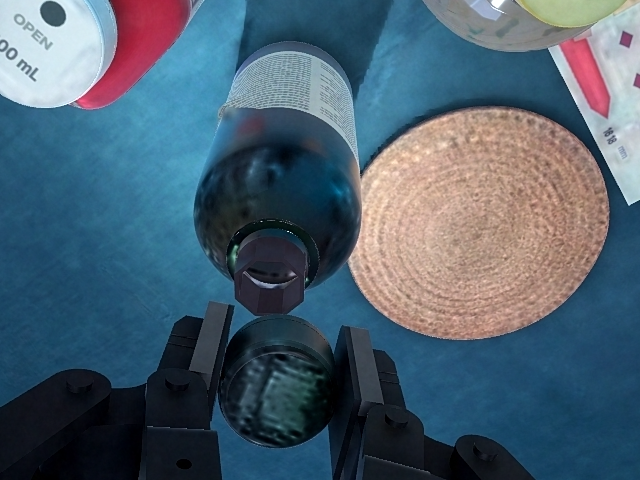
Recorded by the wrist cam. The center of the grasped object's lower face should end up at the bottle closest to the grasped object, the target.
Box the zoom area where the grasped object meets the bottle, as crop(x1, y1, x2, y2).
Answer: crop(130, 210, 400, 480)
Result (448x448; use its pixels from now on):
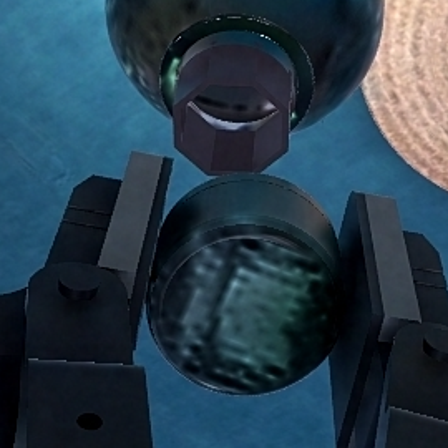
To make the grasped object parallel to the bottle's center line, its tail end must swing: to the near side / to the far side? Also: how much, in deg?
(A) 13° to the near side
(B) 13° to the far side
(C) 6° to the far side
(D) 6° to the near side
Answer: B
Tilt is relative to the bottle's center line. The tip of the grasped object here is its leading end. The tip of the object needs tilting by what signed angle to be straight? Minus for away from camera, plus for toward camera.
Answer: +13°
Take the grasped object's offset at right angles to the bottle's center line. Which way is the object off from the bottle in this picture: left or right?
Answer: right
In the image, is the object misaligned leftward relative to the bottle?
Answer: No
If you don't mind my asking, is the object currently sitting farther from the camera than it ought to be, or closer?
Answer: closer
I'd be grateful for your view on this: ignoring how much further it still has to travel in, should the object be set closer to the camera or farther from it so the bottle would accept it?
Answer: farther
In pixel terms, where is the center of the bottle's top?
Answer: [231, 129]
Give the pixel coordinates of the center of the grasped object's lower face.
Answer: [247, 256]
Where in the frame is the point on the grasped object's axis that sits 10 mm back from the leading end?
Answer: [246, 286]
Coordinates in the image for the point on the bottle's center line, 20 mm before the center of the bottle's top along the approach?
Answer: [223, 190]
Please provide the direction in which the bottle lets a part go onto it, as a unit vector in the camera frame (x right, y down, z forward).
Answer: [0.01, -0.49, 0.87]
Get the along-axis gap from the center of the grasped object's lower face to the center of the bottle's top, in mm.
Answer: 45
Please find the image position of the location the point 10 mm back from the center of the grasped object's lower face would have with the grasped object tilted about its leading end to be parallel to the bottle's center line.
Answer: [243, 298]
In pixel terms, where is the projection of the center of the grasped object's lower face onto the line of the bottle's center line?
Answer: [212, 282]
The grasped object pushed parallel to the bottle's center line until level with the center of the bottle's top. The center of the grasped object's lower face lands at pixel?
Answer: [260, 106]
